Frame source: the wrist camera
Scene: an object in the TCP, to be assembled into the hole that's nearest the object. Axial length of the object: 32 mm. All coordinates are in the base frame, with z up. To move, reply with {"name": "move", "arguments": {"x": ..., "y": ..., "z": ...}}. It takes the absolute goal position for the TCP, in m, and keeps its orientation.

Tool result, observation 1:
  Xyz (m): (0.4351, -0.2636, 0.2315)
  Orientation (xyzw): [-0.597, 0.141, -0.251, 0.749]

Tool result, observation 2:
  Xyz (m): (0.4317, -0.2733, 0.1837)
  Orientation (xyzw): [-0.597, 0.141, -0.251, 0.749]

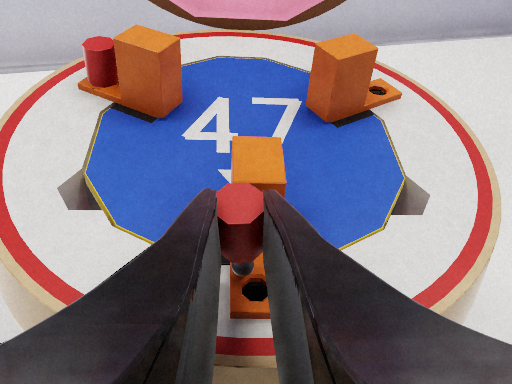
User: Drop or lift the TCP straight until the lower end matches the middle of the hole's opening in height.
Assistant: {"name": "move", "arguments": {"x": 0.4317, "y": -0.2733, "z": 0.1825}}

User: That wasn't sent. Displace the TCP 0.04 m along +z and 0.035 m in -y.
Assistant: {"name": "move", "arguments": {"x": 0.4317, "y": -0.3083, "z": 0.2237}}

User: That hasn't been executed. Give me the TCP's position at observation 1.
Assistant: (0.4351, -0.2636, 0.2315)

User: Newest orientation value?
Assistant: [-0.597, 0.141, -0.251, 0.749]
